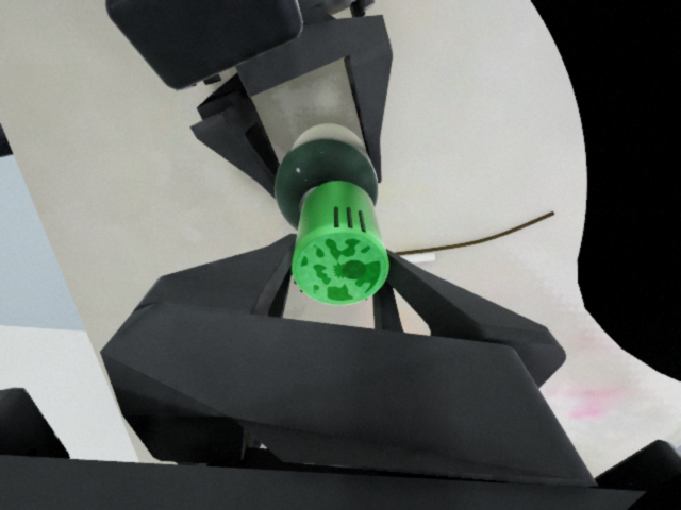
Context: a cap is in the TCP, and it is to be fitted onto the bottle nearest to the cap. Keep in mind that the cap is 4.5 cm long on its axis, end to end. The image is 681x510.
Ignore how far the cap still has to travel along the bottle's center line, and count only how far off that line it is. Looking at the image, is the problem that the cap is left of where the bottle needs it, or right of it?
It's right of it.

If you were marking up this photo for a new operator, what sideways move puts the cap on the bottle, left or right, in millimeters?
Left, 6.8 mm

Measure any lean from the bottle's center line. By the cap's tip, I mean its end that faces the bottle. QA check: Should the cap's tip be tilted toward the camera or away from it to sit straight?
The tip should be tilted 5° away from the camera.

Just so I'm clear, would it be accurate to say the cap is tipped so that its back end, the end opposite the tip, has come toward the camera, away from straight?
No

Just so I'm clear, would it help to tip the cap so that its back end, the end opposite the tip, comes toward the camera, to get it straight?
Yes

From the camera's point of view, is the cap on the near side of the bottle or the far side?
The far side.

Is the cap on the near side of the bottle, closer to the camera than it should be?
No
